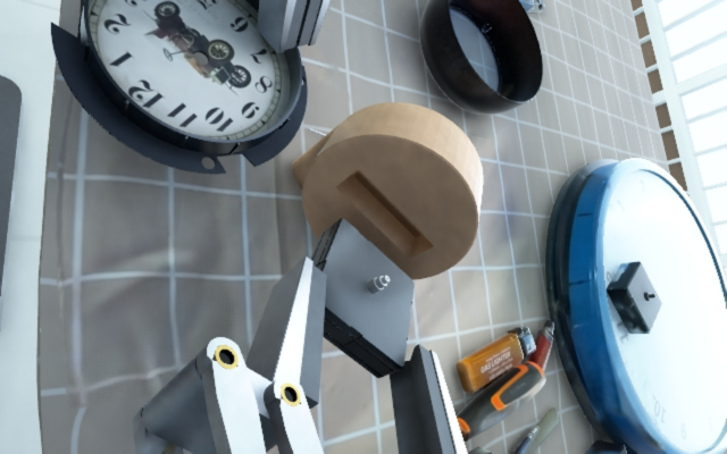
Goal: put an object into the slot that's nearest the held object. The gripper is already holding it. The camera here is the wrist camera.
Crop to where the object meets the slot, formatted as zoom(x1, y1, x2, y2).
zoom(240, 60, 500, 320)
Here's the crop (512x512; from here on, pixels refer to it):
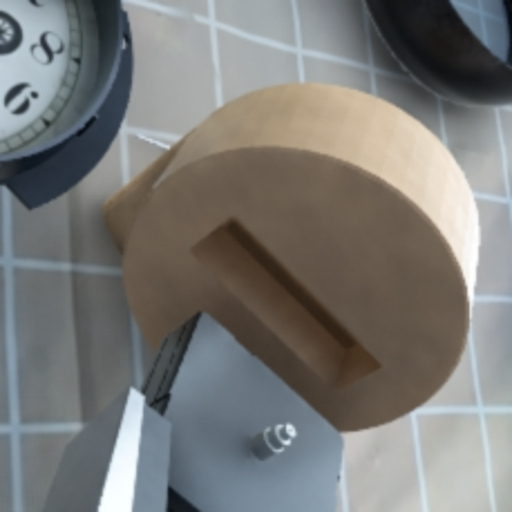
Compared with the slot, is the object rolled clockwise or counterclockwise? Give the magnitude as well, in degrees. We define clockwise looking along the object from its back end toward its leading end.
Counterclockwise, 0.1°
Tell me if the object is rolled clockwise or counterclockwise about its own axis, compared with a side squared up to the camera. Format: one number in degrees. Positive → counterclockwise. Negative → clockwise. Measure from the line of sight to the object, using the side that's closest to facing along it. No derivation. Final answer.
-34.0
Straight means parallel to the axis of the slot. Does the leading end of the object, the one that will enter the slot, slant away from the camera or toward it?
away
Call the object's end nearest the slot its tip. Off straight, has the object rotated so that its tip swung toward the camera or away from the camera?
Away from the camera
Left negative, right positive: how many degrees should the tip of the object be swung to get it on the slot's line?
4.2°
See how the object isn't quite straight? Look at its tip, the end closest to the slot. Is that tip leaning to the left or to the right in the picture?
Left
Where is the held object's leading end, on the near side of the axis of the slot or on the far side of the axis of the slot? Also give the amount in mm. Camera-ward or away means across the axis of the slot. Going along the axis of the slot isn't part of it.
Far side, 17 mm
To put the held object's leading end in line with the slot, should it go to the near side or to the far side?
Near side
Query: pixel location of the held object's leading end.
(257, 386)
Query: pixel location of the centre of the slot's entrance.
(287, 309)
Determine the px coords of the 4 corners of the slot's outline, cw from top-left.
(187, 250), (232, 215), (383, 366), (334, 391)
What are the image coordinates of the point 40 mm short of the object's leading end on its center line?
(227, 498)
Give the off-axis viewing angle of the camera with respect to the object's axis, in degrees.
42.2°
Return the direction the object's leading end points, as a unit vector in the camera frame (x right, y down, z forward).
[0.19, -0.60, 0.78]
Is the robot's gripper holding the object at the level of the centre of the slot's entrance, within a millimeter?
No
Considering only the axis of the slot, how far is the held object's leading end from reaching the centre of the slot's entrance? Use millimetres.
14 mm
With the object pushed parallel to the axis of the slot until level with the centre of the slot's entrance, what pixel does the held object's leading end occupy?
(270, 352)
